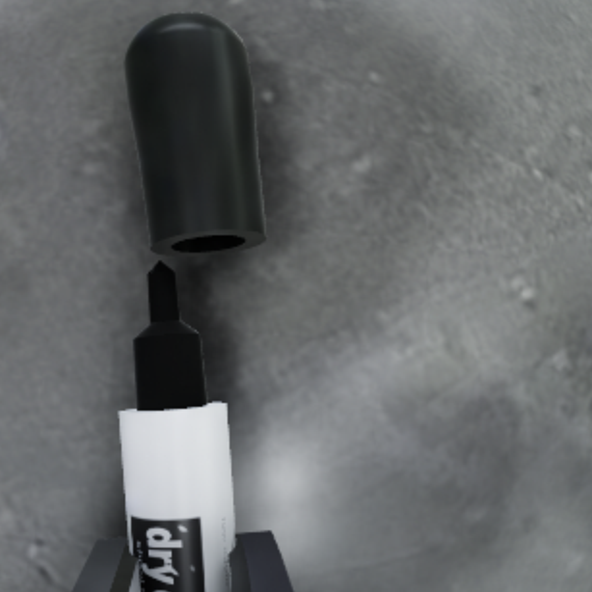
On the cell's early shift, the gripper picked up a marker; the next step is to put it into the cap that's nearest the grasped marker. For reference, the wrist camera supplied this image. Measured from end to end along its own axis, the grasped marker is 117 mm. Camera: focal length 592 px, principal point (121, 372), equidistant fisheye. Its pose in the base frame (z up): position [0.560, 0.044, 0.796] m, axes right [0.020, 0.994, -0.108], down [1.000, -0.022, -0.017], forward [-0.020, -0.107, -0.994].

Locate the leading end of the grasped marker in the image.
(159, 259)
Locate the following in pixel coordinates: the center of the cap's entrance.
(208, 244)
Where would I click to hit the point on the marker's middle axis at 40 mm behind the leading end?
(181, 538)
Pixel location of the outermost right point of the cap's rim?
(245, 241)
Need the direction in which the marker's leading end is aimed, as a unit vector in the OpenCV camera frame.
[-0.08, -1.00, 0.01]
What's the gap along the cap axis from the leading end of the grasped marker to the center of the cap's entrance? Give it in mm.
1.4 mm
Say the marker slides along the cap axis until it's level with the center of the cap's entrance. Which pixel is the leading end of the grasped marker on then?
(158, 250)
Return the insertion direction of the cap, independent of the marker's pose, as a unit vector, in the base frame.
[-1.00, -0.06, 0.02]
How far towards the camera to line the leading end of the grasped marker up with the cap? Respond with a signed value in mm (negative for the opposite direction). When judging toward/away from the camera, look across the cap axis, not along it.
1.2
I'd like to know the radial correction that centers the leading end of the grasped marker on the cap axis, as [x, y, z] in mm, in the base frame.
[-0.4, 7.0, 1.3]
